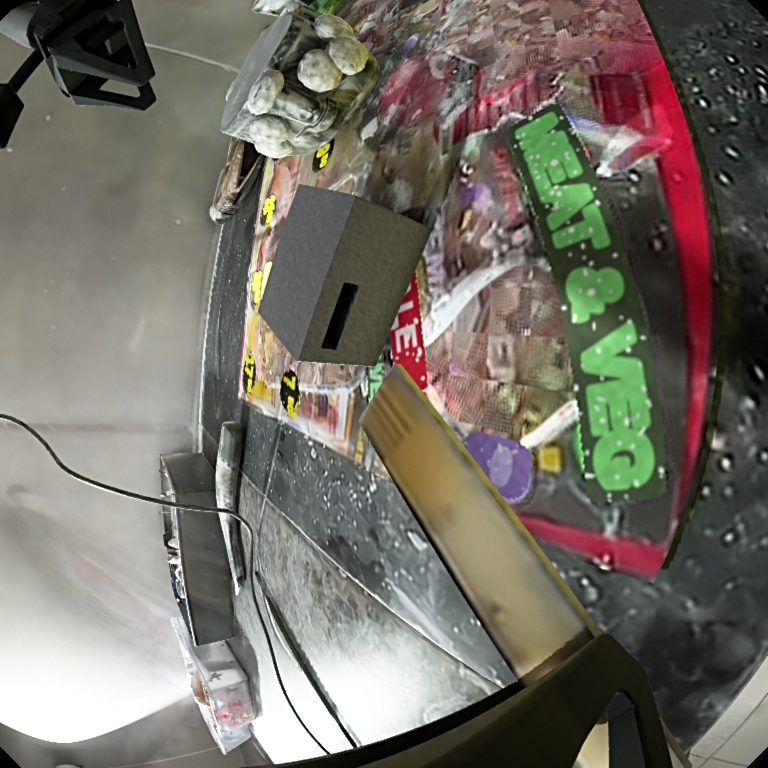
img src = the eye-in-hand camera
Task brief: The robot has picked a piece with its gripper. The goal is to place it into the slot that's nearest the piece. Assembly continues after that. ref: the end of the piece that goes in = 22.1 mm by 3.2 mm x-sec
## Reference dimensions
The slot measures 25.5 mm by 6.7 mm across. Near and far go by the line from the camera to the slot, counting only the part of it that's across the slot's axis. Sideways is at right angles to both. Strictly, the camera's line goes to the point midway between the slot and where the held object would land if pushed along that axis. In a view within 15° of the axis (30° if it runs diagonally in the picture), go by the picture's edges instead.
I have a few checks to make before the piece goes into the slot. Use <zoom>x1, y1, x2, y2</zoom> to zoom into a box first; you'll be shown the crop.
<zoom>150, 230, 620, 700</zoom>
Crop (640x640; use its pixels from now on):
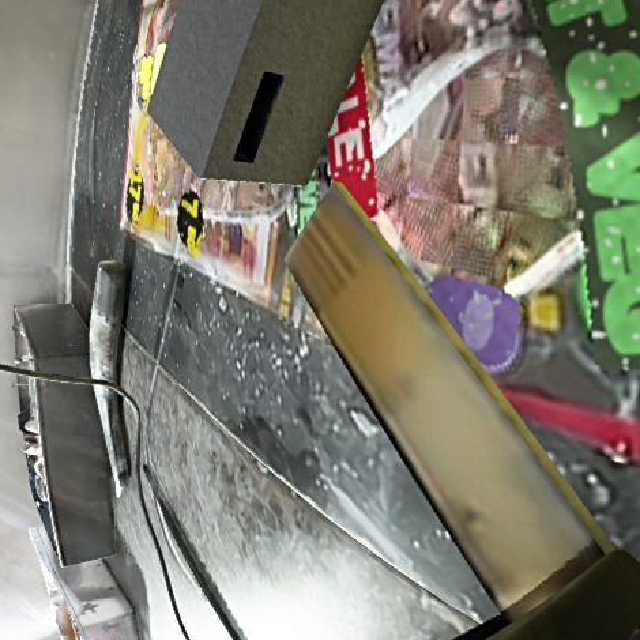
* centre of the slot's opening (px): x=258, y=118
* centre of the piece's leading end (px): x=310, y=221
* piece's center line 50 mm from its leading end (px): x=442, y=416
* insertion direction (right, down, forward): [-0.56, -0.52, 0.65]
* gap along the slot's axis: 34 mm
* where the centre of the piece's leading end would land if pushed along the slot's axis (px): x=240, y=152

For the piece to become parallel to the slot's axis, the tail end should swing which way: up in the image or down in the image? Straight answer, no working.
up

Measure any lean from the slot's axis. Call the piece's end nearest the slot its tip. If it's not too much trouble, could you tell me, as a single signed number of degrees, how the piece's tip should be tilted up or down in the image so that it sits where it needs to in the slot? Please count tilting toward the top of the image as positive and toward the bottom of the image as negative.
-9°

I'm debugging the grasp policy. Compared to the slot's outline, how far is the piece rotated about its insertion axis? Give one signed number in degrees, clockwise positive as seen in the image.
5°

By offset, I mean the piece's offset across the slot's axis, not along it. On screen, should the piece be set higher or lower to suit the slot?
higher

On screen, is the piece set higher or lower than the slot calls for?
lower
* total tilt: 9°
